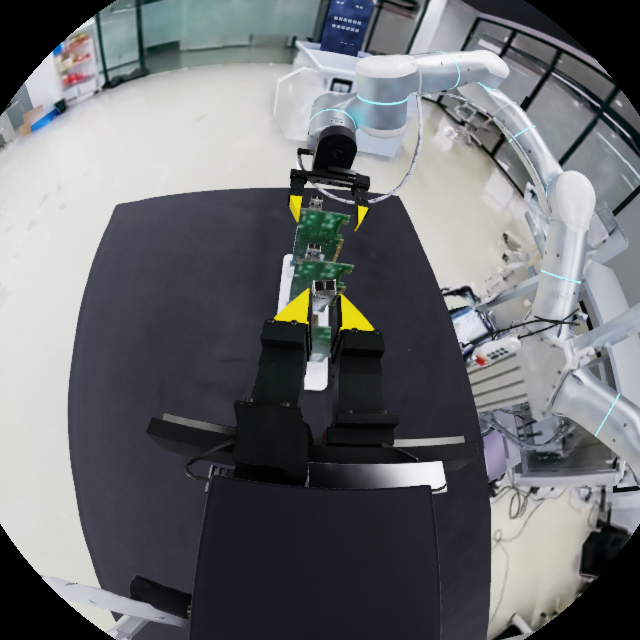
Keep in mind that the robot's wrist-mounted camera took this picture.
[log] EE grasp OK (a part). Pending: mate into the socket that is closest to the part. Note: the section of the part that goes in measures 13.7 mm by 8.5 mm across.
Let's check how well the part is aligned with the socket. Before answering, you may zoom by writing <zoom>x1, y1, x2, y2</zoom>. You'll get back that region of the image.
<zoom>270, 240, 370, 340</zoom>
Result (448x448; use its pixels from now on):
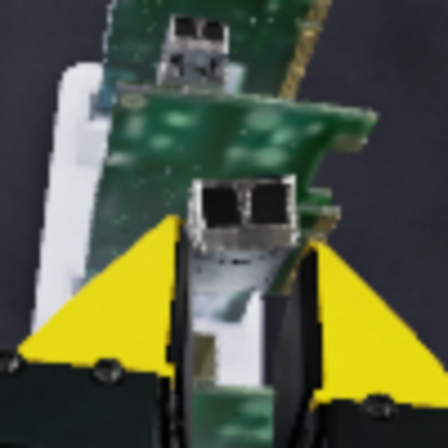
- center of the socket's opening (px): (182, 353)
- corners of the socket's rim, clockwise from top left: (149, 329), (216, 335), (215, 378), (147, 372)
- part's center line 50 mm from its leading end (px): (242, 218)
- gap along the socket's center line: 34 mm
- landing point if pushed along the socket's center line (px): (193, 353)
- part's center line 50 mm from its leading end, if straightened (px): (287, 116)
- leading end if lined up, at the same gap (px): (211, 277)

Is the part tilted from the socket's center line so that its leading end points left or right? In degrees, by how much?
right, 1°

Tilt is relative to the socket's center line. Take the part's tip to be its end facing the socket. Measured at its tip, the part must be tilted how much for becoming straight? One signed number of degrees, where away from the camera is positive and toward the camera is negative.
-20°

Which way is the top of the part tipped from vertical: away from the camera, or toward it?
toward

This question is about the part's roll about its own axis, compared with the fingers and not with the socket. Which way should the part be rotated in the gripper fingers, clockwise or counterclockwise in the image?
Clockwise

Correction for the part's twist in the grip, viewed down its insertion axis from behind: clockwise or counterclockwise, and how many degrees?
Clockwise 10°

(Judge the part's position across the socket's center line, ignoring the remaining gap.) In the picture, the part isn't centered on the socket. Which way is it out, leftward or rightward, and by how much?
Rightward, 2 mm

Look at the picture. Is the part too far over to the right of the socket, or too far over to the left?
right

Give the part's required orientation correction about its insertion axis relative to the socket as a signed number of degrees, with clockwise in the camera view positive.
7°

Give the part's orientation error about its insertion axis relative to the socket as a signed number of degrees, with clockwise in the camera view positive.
-7°
